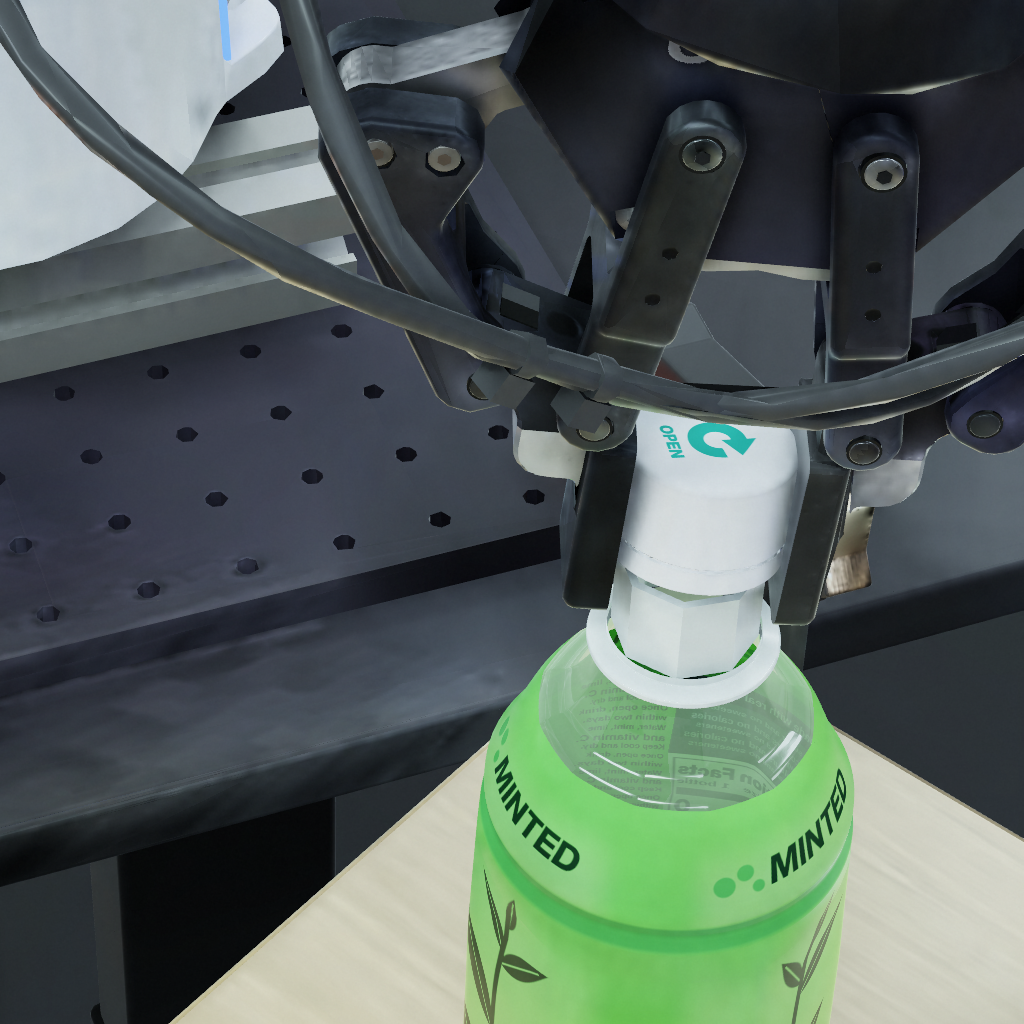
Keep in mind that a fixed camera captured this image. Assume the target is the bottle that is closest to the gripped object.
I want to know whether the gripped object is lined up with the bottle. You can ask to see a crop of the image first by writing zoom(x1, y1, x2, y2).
zoom(560, 430, 860, 730)
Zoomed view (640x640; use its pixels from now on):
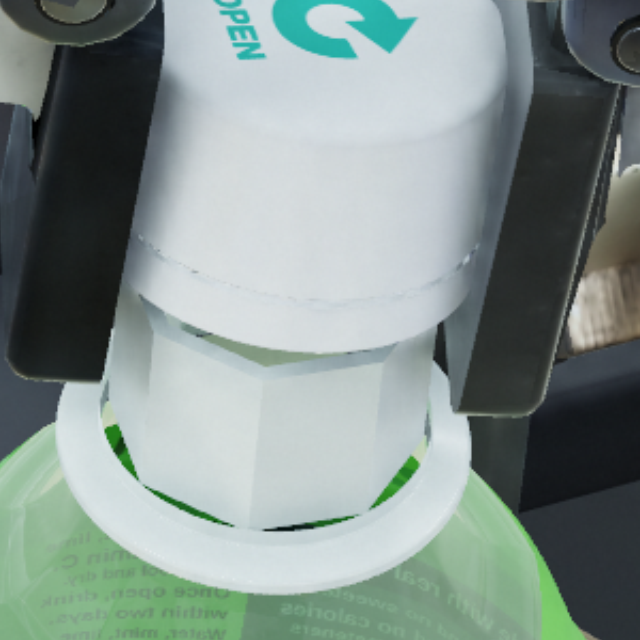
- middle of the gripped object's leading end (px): (284, 238)
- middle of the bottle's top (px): (282, 267)
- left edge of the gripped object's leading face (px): (92, 210)
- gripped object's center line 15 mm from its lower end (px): (311, 79)
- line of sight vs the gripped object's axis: 54 degrees
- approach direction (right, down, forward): [-0.03, 0.72, 0.69]
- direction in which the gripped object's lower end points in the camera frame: [-0.11, 0.80, 0.59]
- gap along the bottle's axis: 2.9 mm
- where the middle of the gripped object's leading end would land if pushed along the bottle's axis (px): (282, 265)
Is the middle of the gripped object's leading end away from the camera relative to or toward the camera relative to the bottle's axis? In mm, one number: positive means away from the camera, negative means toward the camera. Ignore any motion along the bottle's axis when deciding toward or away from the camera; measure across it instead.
0.2
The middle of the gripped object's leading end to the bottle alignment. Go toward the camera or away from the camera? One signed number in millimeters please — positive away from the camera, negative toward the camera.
-0.2
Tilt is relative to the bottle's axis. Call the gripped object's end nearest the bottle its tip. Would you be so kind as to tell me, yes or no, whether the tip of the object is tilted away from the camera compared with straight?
No
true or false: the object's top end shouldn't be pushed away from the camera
true
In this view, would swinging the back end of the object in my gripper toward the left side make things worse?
No
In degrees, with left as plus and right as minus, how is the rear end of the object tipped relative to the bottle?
-3°
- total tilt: 9 degrees
